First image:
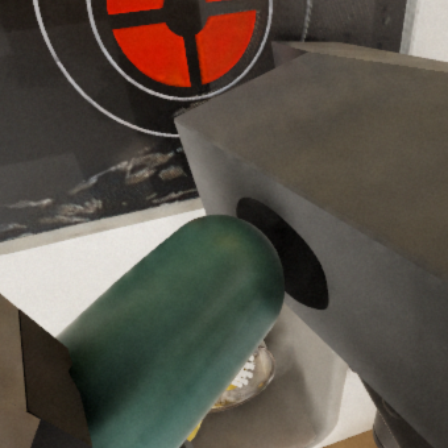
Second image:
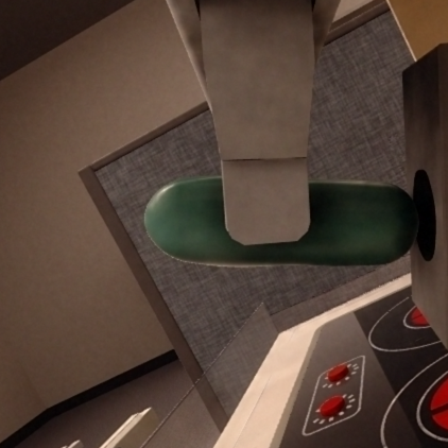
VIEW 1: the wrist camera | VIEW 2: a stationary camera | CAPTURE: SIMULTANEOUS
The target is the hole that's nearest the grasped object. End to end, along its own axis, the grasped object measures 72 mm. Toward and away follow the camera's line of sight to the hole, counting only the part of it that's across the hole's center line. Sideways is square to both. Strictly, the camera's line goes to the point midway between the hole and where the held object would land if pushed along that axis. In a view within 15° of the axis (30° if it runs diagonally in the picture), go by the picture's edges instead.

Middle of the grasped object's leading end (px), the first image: (260, 236)
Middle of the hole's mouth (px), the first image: (278, 254)
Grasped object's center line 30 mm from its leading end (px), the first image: (133, 370)
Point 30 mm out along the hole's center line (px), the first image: (140, 368)
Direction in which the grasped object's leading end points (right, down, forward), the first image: [0.69, -0.59, 0.41]
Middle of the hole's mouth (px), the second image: (423, 214)
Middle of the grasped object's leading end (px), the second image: (416, 223)
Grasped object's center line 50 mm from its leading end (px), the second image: (233, 220)
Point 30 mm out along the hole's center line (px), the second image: (312, 223)
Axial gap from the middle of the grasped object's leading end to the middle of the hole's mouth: 1 mm
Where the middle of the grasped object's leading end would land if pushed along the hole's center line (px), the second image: (420, 222)
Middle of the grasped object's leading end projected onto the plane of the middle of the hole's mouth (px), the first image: (265, 233)

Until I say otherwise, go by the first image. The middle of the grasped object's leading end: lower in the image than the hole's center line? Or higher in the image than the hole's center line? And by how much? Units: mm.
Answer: Higher, 5 mm

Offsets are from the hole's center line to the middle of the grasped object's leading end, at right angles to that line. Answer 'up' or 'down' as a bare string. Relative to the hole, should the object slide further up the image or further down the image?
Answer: down

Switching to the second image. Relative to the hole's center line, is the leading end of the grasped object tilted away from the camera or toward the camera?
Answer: Away
